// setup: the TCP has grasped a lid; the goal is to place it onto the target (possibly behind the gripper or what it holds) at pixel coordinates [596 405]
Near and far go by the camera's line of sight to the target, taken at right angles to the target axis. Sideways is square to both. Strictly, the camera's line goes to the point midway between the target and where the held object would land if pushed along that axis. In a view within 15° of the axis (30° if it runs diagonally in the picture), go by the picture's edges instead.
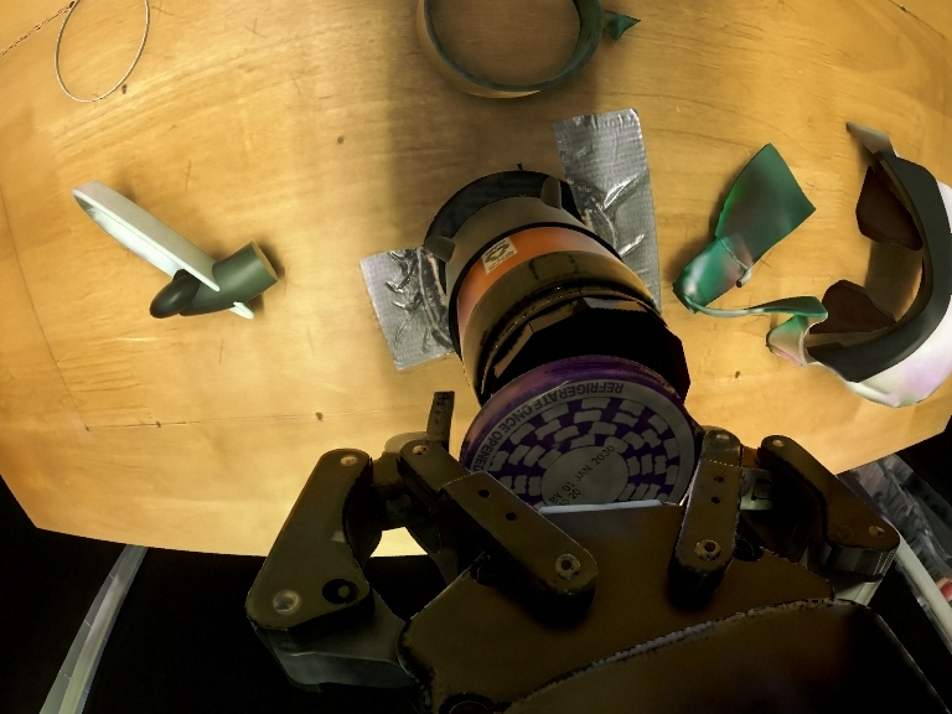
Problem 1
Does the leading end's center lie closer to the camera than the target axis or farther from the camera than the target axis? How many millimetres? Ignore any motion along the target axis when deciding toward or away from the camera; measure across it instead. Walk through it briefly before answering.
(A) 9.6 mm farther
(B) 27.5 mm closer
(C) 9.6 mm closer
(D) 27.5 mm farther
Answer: Leading end at (578, 464), target at (596, 405)
Gap along the axis ≈ 9.0 mm
Pushed straight on, it lands at (571, 444)
Its miss has a component of 25.1 px farther from the camera
Scale that way ≈ 2.62 px/mm
Offset = 25.1 / 2.62 = 9.6 mm
Answer: A

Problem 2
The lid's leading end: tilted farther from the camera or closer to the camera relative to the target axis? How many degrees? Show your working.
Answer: If it were straight, the lid would be seen about 45° from end-on
It's seen about 39° from end-on
Its rear end leans 45 - 39 = 6° closer to the camera, so its leading end points farther from the camera
Answer: Farther, 6°

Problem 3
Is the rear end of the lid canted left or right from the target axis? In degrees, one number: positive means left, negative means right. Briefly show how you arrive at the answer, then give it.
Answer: Leading end at (578, 464)
10 mm back along its center line: (586, 487)
If it were straight, that would be at (588, 489)
The difference has a component of 0.3 px left
At about 3.81 px/mm, that's 0.3 / 3.81 = 0.1 mm
Its rear end leans asin(0.1 / 10) = 1° that way, so its leading end points right
Answer: 1
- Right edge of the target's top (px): (688, 361)
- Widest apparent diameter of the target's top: 206 px
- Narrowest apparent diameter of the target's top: 163 px
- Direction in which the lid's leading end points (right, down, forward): [-0.02, -0.39, 0.92]
